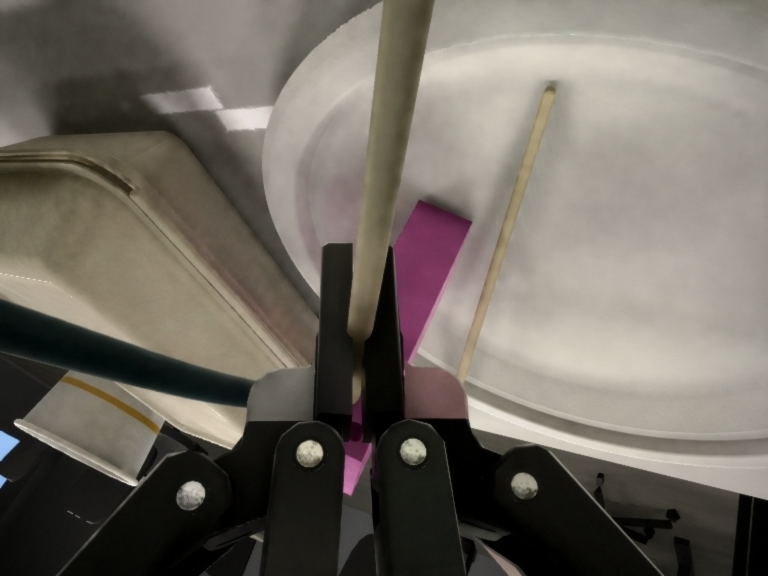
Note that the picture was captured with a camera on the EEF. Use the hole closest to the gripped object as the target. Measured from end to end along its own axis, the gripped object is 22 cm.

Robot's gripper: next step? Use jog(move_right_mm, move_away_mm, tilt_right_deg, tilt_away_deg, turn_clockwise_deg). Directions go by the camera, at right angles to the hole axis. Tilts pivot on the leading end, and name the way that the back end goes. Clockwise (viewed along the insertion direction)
jog(2.8, -2.6, 0, 1, 0)
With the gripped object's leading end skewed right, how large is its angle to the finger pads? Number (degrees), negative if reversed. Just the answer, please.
-1
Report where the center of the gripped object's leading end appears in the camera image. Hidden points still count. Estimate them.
(350, 394)
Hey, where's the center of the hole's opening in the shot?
(354, 431)
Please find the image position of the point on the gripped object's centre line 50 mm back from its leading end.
(363, 307)
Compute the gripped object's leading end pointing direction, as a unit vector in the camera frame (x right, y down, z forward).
[-0.10, 0.47, 0.88]
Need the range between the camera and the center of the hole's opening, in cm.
16.9 cm
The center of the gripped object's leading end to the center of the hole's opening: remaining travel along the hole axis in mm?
22.8 mm
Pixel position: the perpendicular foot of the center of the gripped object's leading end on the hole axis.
(359, 406)
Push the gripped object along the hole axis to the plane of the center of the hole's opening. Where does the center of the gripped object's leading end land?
(345, 420)
